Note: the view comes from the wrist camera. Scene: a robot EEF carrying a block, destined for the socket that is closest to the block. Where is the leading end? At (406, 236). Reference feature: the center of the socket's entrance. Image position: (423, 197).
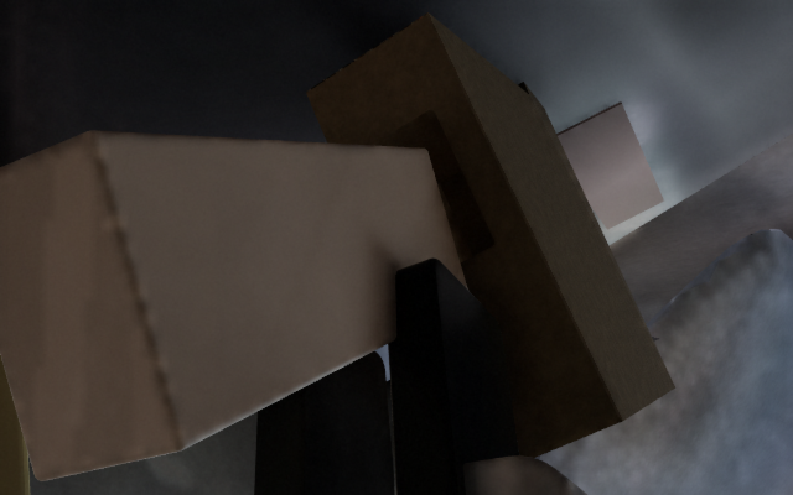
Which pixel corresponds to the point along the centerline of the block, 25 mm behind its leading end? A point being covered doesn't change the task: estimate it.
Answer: (339, 251)
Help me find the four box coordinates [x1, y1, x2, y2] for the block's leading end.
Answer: [344, 147, 472, 323]
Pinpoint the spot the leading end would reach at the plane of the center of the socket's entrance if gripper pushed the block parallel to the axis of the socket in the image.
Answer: (423, 239)
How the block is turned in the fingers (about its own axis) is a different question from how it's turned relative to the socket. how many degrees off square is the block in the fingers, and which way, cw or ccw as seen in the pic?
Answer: 3° cw
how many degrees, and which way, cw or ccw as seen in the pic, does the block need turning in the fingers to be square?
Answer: 3° ccw
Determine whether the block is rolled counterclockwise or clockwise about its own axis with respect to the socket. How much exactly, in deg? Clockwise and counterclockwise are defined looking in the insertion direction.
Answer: 12 deg clockwise
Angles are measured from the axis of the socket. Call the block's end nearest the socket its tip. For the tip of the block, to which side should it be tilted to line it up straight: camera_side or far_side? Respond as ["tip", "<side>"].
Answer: ["tip", "camera_side"]
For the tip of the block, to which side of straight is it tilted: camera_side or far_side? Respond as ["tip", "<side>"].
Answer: ["tip", "far_side"]
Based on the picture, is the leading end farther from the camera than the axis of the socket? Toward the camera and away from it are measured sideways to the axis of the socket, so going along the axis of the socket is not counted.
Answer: no
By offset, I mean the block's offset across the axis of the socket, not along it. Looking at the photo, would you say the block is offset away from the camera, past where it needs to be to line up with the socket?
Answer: No
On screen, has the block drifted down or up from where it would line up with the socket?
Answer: Down
